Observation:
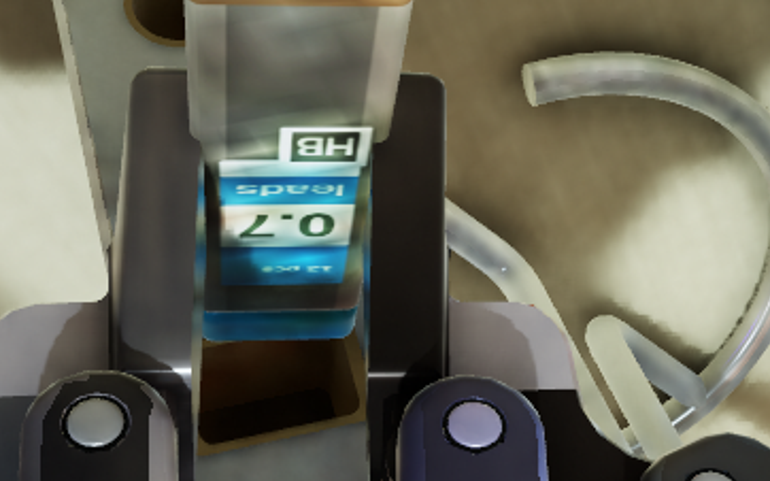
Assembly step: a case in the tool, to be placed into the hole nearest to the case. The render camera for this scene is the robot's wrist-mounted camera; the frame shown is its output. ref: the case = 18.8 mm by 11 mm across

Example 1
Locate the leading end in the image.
(275, 303)
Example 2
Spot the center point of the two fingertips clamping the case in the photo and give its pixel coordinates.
(287, 138)
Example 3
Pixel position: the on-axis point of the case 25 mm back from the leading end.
(281, 209)
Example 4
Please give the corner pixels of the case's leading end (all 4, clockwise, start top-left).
(198, 265), (349, 262), (353, 342), (198, 346)
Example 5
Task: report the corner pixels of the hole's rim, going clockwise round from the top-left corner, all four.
(181, 352), (337, 320), (362, 412), (202, 446)
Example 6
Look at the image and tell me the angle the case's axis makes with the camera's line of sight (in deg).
24.1
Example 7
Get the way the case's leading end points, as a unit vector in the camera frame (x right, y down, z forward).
[-0.14, 0.46, 0.88]
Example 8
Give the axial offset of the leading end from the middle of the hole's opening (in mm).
20.8
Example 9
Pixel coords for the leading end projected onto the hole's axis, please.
(277, 315)
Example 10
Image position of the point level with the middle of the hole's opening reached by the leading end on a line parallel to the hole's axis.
(270, 371)
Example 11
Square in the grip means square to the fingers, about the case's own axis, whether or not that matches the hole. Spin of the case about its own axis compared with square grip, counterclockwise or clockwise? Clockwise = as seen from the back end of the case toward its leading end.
counterclockwise
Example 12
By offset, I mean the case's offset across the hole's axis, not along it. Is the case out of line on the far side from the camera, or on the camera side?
On the far side from the camera, 1.6 mm.
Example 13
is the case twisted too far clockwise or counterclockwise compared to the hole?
clockwise
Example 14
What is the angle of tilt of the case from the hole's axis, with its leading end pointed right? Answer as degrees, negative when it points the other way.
0.3
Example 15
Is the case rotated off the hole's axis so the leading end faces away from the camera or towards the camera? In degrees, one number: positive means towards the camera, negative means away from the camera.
-1.8
